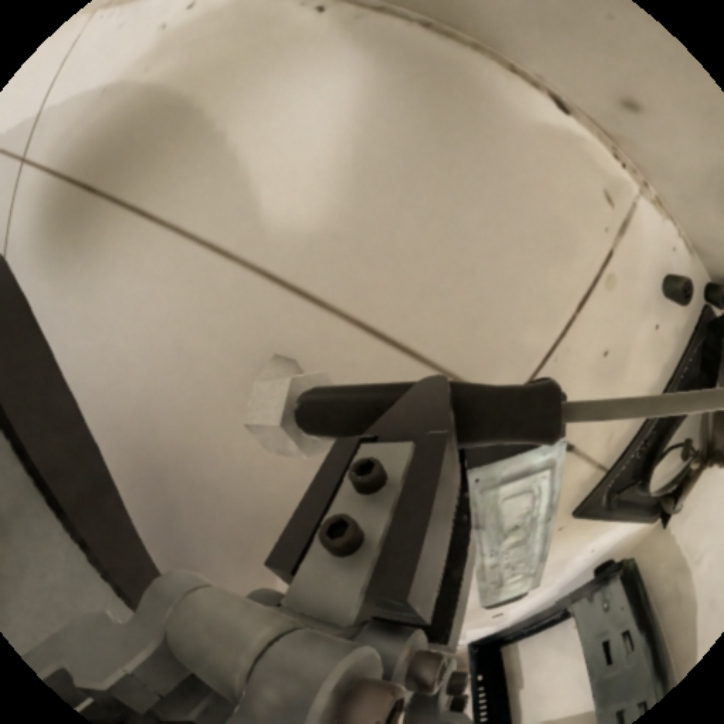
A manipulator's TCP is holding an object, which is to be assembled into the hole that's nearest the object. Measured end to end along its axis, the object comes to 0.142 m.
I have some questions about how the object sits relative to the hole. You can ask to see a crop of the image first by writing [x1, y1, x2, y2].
[250, 240, 550, 540]
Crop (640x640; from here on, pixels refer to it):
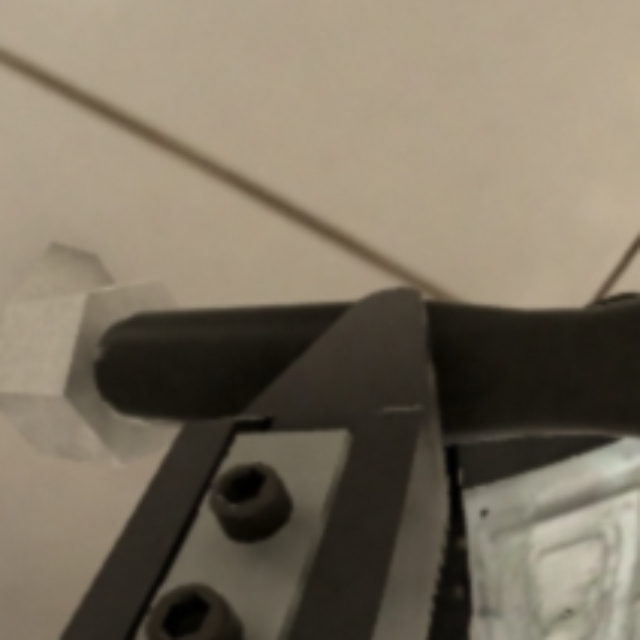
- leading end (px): (124, 367)
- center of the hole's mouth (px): (142, 370)
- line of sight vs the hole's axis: 41°
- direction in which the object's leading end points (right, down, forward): [-0.82, 0.07, 0.57]
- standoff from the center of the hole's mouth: 6 mm
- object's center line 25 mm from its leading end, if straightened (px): (238, 363)
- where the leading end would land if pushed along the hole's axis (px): (102, 367)
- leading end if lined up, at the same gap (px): (163, 369)
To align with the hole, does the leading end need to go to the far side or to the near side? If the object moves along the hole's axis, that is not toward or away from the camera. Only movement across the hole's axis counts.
far side
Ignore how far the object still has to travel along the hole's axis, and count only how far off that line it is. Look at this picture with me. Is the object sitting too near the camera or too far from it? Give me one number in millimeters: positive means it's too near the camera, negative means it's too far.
+9 mm
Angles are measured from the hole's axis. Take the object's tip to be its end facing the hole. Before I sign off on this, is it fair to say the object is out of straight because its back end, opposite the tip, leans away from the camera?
Yes
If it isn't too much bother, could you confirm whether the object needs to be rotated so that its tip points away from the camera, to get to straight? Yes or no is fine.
Yes
